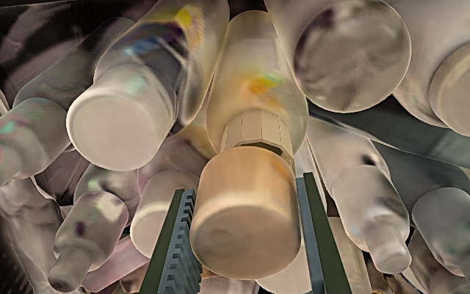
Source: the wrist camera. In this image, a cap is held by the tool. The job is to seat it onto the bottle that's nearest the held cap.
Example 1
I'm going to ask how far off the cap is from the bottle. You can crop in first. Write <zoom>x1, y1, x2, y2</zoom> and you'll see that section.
<zoom>170, 90, 340, 260</zoom>
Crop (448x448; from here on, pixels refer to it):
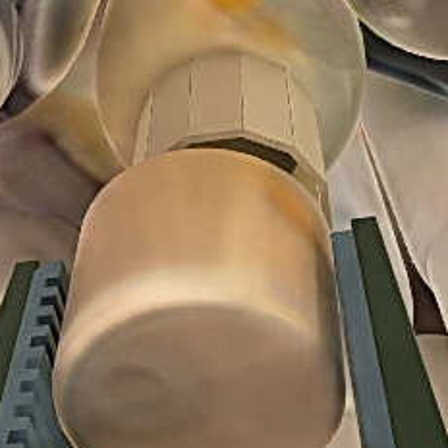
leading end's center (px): [205, 253]
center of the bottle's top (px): [229, 218]
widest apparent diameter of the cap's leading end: 251 px
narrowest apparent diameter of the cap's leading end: 199 px
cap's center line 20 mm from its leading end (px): [203, 341]
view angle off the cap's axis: 38°
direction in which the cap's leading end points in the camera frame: [0.04, -0.53, 0.85]
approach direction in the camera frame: [0.04, -0.52, 0.85]
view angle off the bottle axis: 35°
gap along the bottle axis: 9 mm
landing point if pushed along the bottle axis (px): [205, 218]
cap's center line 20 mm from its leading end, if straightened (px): [202, 340]
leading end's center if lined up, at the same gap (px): [229, 252]
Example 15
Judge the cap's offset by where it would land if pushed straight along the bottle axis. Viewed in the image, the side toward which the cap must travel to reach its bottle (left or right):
Right
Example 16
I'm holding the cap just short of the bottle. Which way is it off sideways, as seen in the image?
Left.
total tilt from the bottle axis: 0°
